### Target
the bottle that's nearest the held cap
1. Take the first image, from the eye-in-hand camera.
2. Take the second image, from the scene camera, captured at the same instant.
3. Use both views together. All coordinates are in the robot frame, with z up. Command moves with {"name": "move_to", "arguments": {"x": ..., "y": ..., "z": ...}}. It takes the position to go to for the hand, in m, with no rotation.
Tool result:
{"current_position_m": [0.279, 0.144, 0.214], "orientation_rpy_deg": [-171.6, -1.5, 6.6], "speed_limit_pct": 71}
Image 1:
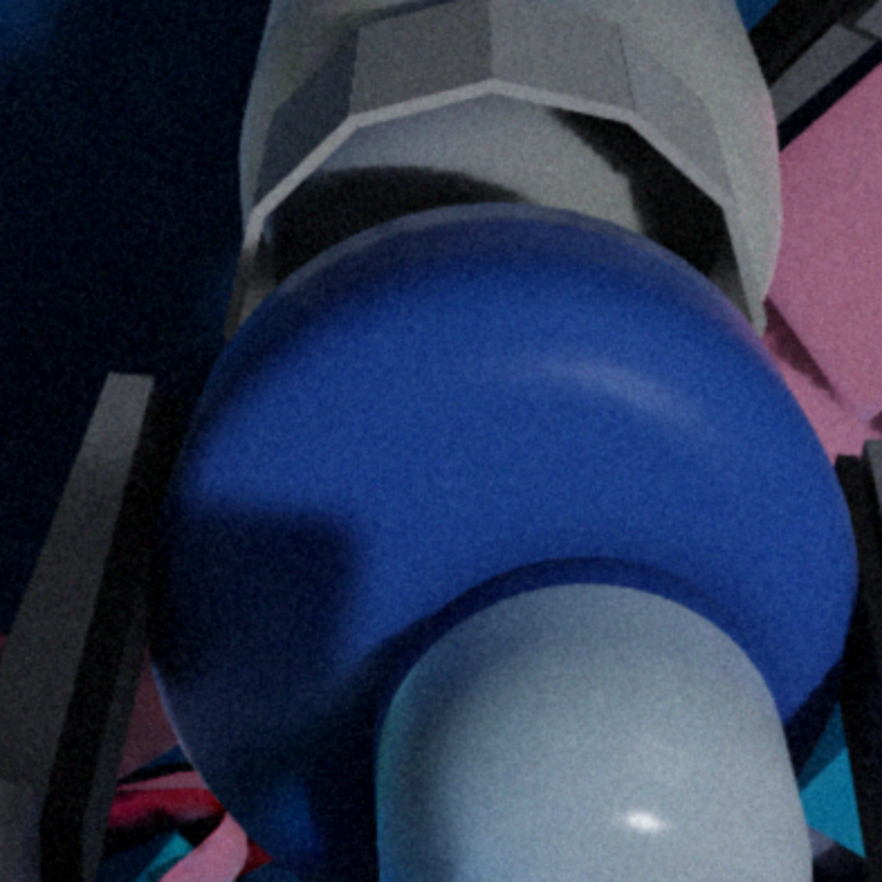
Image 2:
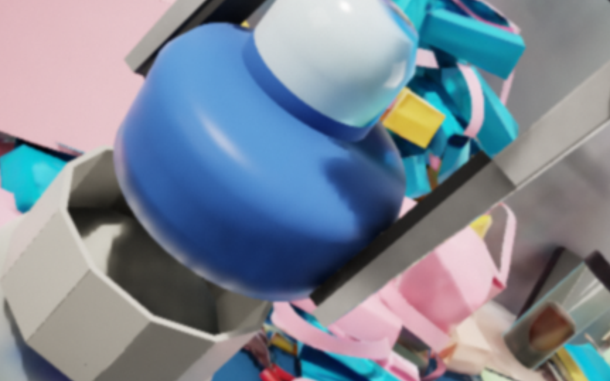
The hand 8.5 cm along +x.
{"name": "move_to", "arguments": {"x": 0.364, "y": 0.144, "z": 0.214}}
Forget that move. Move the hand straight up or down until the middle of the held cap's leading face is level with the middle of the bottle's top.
{"name": "move_to", "arguments": {"x": 0.279, "y": 0.144, "z": 0.201}}
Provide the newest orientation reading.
[-171.6, -1.5, 6.6]
